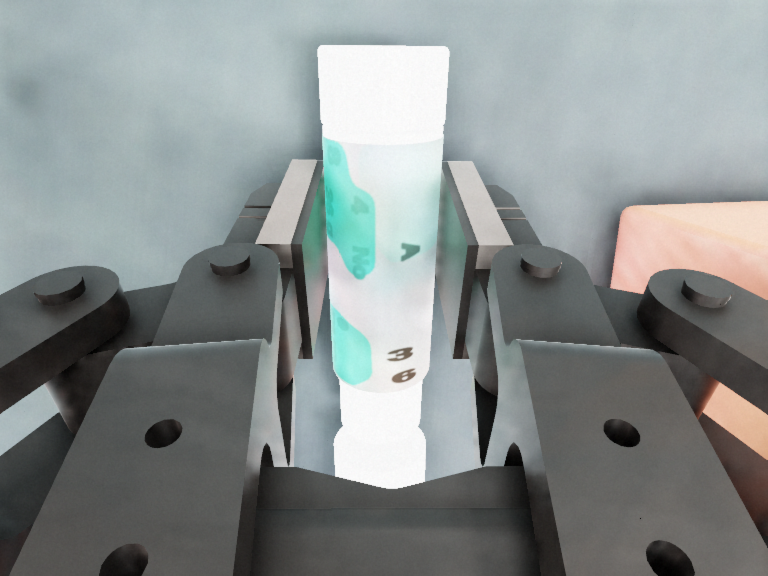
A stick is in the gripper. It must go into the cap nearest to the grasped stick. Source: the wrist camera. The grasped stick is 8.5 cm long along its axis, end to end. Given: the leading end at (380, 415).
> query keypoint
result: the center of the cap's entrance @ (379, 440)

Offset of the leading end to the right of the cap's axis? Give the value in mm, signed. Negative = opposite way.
0

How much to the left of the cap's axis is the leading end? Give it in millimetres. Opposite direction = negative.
0

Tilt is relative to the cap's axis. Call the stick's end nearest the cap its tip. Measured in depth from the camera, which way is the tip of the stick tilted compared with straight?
Away from the camera

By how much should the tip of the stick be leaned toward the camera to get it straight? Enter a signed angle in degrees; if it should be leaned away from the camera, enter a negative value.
7°

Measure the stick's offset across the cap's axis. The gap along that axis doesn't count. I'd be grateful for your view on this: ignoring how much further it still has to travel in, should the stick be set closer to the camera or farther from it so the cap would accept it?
closer

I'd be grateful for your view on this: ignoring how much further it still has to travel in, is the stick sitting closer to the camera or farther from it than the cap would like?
farther

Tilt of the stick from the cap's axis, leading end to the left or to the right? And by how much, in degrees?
Left, 1°
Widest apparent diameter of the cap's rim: 80 px
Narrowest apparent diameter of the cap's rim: 51 px
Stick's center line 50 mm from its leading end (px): (382, 231)
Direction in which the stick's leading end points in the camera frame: [-0.01, 0.89, 0.45]
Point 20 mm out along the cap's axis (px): (378, 371)
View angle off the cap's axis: 53°
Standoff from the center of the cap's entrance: 6 mm
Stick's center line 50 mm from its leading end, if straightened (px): (377, 224)
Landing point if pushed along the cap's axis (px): (380, 434)
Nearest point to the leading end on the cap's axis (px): (379, 421)
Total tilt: 7°
